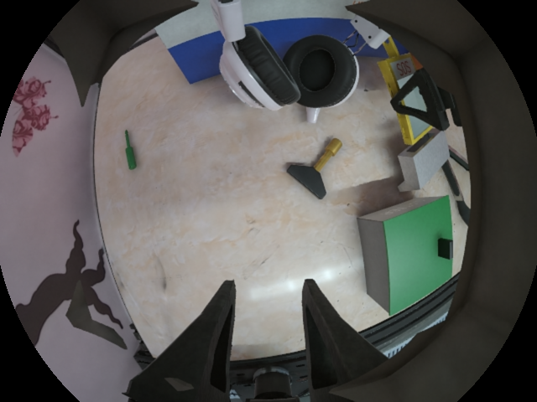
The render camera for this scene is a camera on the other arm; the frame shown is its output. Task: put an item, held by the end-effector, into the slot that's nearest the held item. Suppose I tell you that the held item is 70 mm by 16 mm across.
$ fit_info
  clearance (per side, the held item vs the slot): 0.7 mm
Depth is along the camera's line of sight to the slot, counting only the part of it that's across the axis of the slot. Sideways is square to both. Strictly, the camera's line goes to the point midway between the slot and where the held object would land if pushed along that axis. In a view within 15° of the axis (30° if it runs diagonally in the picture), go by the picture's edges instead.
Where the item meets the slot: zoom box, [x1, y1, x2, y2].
[330, 0, 520, 190]
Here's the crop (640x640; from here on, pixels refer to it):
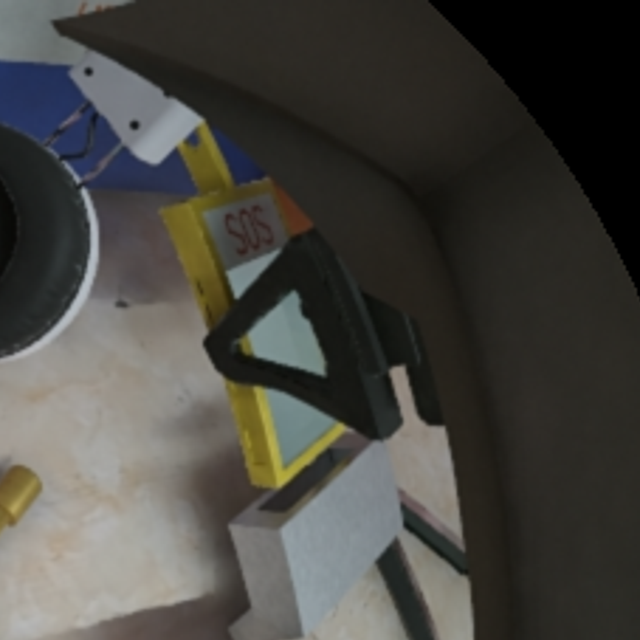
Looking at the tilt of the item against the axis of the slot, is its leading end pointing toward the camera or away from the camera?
Away
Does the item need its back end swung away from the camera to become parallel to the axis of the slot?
Yes
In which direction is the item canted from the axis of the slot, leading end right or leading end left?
Left
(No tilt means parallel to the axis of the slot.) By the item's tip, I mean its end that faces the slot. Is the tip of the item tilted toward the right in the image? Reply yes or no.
no
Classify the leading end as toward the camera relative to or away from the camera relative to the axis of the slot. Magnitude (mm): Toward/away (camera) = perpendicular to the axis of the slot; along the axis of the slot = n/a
Hard to tell from this view: somewhere between 9.0 mm toward and 6.0 mm away. A closer look or another angle would help.
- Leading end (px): [301, 456]
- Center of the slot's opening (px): [309, 477]
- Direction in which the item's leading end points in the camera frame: [0.49, 0.77, 0.41]
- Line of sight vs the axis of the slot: 70°
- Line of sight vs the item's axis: 68°
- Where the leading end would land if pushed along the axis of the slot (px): [307, 475]
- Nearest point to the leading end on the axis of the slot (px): [303, 457]
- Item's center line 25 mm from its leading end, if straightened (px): [285, 403]
